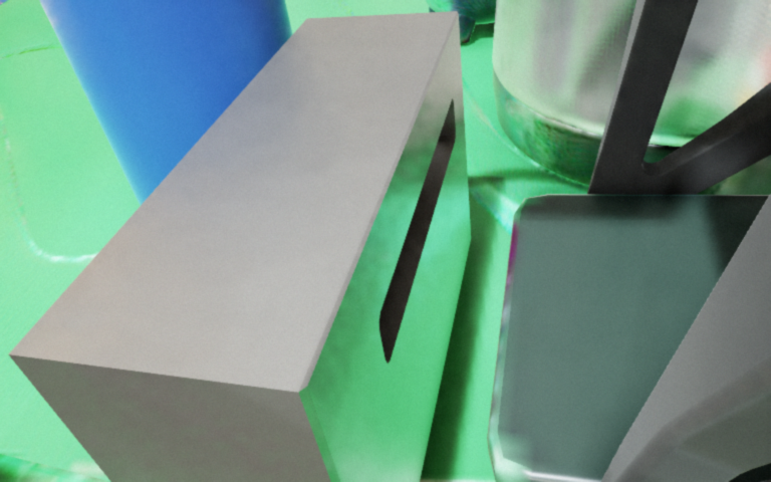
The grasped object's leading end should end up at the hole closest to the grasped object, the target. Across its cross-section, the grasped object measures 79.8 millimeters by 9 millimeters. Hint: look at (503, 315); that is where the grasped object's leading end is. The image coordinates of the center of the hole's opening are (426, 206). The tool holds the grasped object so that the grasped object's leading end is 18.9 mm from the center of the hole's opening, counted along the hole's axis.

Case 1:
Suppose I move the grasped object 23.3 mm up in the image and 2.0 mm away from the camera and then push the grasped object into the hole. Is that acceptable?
Yes. It's already straight, so go ahead.
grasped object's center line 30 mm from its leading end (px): (651, 323)
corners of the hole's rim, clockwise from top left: (453, 95), (456, 137), (387, 369), (377, 321)
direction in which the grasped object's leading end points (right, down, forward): [-0.96, -0.02, 0.28]
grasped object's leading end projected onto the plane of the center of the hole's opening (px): (418, 308)
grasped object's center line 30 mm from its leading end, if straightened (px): (651, 327)
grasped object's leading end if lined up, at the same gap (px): (509, 209)
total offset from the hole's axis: 23.4 mm
